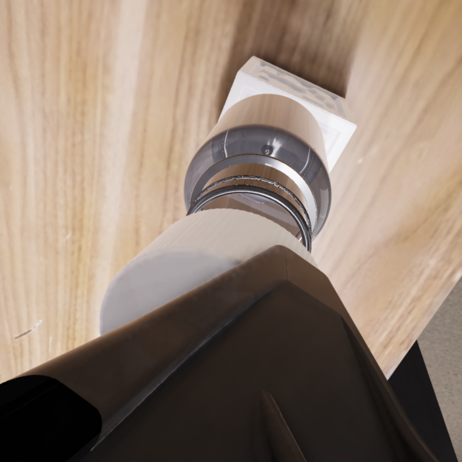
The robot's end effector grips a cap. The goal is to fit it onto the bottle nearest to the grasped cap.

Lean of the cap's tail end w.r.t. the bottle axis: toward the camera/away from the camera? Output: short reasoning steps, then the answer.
Leading end at x=232, y=296
10 mm back along its center line: x=216, y=325
If it were straight, that would be at x=223, y=331
The difference has a component of 4.0 px toward the camera
At about 4.17 px/mm, that's 4.0 / 4.17 = 1.0 mm
Its tail end leans asin(1.0 / 10) = 6° that way, so its leading end points away from the camera
So: toward
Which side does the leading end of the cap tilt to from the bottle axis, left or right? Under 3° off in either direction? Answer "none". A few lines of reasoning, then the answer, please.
Leading end at x=232, y=296
10 mm back along its center line: x=216, y=325
If it were straight, that would be at x=223, y=331
The difference has a component of 8.4 px left
At about 5.63 px/mm, that's 8.4 / 5.63 = 1.5 mm
Its tail end leans asin(1.5 / 10) = 9° that way, so its leading end points right
So: right
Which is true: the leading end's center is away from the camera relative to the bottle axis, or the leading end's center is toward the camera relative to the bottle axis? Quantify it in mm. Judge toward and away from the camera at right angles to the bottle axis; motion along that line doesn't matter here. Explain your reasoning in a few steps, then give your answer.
Leading end at x=232, y=296, bottle at x=244, y=247
Gap along the axis ≈ 22.9 mm
Pushed straight on, it lands at x=245, y=239
Its miss has a component of 8.5 px toward the camera
Scale that way ≈ 3.41 px/mm
Offset = 8.5 / 3.41 = 2.5 mm
So: toward, 2.5 mm
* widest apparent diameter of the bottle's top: 133 px
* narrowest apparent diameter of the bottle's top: 112 px
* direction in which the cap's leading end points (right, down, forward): [0.28, -0.36, 0.89]
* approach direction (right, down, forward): [0.15, -0.48, 0.86]
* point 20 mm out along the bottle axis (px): x=232, y=297
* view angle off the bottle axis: 32°
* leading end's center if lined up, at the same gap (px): x=230, y=306
